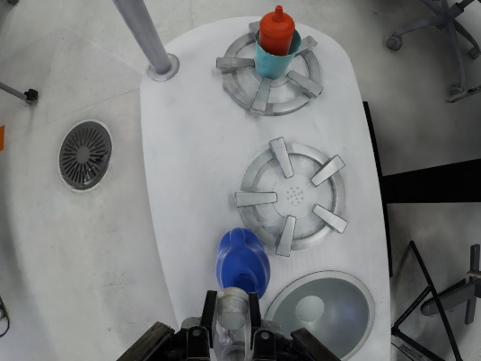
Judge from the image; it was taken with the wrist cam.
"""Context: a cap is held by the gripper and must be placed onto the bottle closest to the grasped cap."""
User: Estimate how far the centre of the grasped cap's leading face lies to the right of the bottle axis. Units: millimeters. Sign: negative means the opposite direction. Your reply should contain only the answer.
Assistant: -9.8
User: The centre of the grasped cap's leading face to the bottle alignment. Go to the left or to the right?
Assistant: right
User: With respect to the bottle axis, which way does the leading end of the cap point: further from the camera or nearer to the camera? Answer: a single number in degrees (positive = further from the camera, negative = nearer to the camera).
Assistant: -17
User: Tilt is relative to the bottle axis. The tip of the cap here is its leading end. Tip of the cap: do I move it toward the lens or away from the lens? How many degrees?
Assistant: Away from the lens, 17°
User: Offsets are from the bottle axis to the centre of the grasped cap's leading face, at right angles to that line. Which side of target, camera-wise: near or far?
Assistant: Far.
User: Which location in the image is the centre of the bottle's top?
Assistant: x=244, y=287
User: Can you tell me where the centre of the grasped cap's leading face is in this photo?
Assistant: x=232, y=299
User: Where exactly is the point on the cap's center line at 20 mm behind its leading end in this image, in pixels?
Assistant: x=231, y=317
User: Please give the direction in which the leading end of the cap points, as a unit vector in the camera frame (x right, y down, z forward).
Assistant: [-0.11, -0.30, 0.95]
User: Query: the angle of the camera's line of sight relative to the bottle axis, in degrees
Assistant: 19°
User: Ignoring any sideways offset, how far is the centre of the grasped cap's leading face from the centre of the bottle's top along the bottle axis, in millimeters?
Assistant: 14.6 mm
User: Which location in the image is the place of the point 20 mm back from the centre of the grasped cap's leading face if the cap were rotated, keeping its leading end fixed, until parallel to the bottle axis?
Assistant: x=232, y=310
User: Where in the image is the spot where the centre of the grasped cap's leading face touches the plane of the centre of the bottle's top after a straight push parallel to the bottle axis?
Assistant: x=232, y=292
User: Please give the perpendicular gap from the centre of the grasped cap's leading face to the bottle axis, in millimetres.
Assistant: 10.8 mm
